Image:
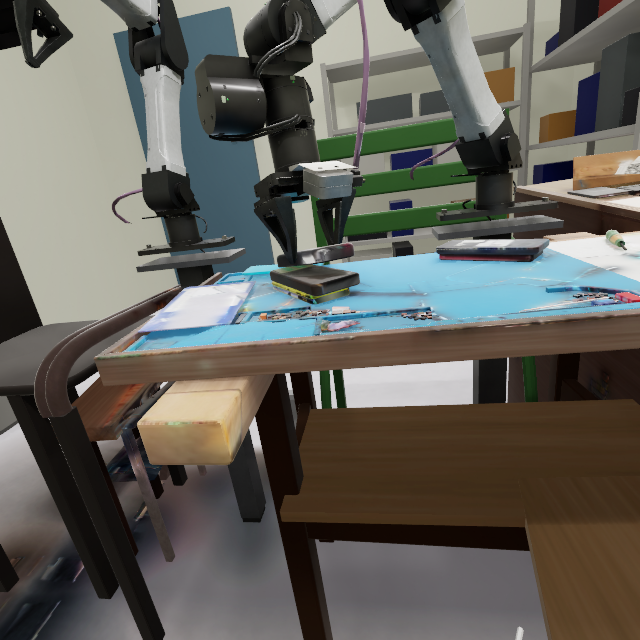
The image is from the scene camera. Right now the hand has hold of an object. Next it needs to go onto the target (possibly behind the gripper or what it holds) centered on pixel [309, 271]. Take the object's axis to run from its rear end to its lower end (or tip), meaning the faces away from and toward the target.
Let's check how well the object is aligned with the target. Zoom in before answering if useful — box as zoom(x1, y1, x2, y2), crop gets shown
zoom(190, 210, 380, 400)
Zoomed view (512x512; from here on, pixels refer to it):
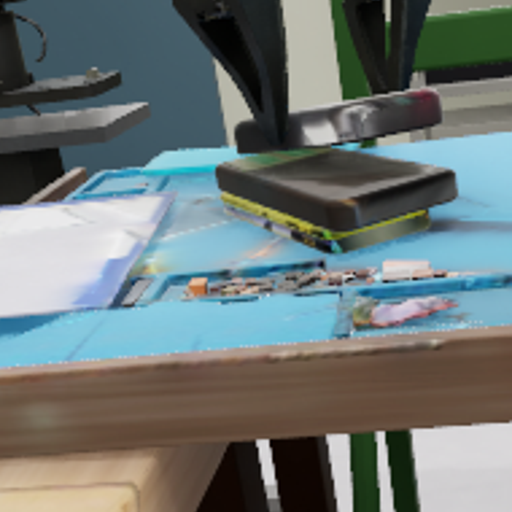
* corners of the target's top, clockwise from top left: [209, 163], [313, 138], [457, 168], [336, 201]
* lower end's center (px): [333, 140]
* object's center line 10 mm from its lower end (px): [329, 119]

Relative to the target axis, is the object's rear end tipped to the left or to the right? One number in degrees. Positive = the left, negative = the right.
2.6

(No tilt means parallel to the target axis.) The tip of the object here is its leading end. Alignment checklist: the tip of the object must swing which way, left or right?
left
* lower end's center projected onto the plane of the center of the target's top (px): [336, 162]

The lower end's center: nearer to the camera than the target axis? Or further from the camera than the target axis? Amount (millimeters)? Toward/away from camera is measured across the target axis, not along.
Unclear from this view: somewhere between 11.0 mm nearer and 15.0 mm further. I'd look again from closer, or from another side.
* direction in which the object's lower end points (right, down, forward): [0.18, 0.96, 0.19]

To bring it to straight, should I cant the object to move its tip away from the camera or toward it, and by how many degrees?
Tip away from the camera, 8.1°

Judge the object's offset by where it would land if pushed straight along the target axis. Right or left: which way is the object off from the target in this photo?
It's off to the right.

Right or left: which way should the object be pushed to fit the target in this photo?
It should be pushed to the left.
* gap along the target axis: 10.7 mm
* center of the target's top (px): [323, 165]
